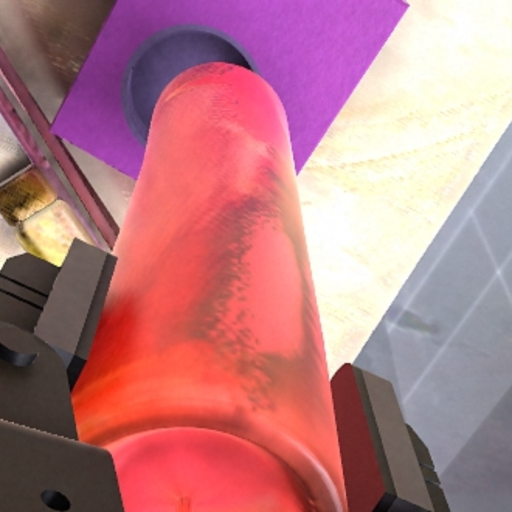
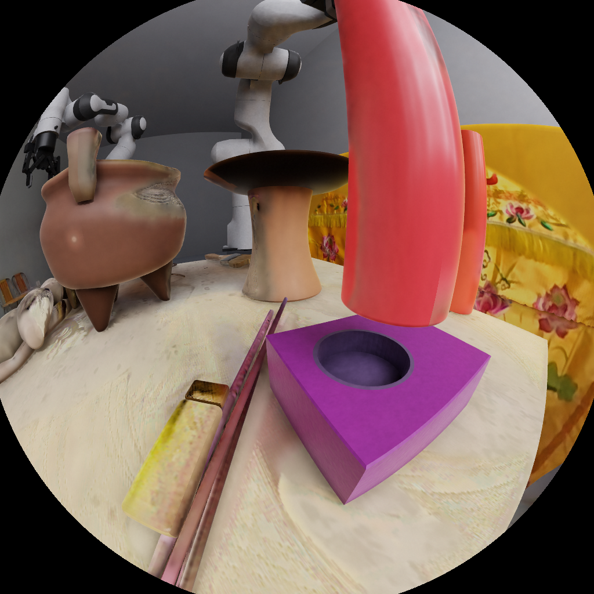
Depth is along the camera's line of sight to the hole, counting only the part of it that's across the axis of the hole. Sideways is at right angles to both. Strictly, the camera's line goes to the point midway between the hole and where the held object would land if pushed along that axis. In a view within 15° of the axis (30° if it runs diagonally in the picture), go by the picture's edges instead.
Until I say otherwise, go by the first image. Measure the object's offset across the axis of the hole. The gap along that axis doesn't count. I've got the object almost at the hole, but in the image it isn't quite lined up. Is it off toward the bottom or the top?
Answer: bottom

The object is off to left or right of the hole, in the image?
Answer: Right
